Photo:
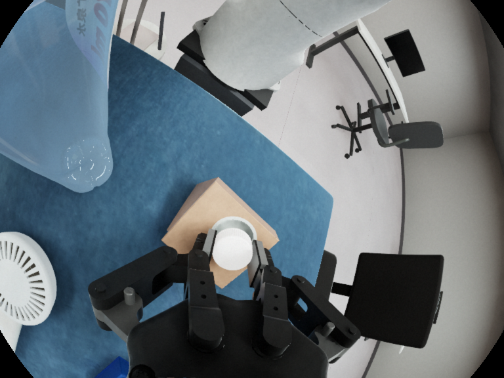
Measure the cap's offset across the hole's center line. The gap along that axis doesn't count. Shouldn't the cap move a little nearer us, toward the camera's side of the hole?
No

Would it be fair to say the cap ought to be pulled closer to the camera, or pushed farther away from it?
pushed

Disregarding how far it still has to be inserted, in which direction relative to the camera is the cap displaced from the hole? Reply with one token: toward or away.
toward
